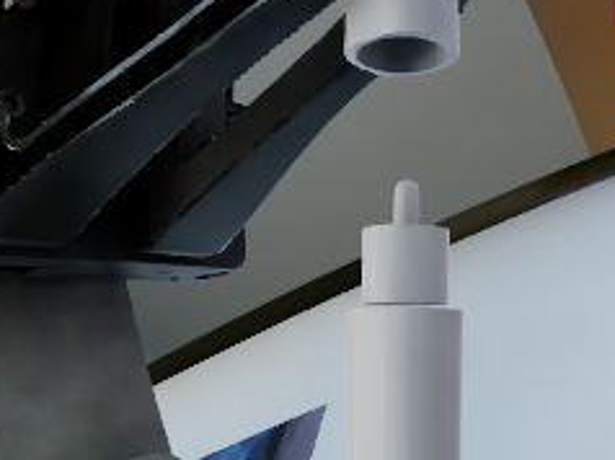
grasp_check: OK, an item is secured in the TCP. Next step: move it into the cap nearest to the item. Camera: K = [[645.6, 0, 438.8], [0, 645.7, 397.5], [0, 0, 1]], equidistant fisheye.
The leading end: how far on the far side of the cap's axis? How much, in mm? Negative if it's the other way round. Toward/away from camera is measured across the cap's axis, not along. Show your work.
Leading end at (407, 180), cap at (402, 55)
Gap along the axis ≈ 15.5 mm
Pushed straight in, it lands at (406, 63)
Its miss has a component of 7.9 px away from the camera
Scale that way ≈ 3.2 px/mm
Offset = 7.9 / 3.2 = 2.5 mm
=> 2.5

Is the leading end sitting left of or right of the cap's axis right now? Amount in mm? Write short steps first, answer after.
Leading end at (407, 180), cap at (402, 55)
Gap along the axis ≈ 15.5 mm
Pushed straight in, it lands at (406, 63)
Its miss has a component of 4.7 px right
Scale that way ≈ 8.17 px/mm
Offset = 4.7 / 8.17 = 0.6 mm
=> 0.6 mm right

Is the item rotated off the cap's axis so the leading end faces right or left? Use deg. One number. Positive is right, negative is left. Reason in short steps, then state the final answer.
Leading end at (407, 180)
20 mm back along its center line: (404, 345)
If it were straight, that would be at (408, 345)
The difference has a component of 3.3 px left
At about 8.42 px/mm, that's 3.3 / 8.42 = 0.4 mm
Its back end leans asin(0.4 / 20) = 1° that way, so its leading end points right
=> 1

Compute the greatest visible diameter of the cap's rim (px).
92

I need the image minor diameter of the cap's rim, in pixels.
36

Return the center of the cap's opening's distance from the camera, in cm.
8.2 cm

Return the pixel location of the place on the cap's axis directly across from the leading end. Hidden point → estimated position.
(402, 175)

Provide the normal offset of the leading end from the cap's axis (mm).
2.5
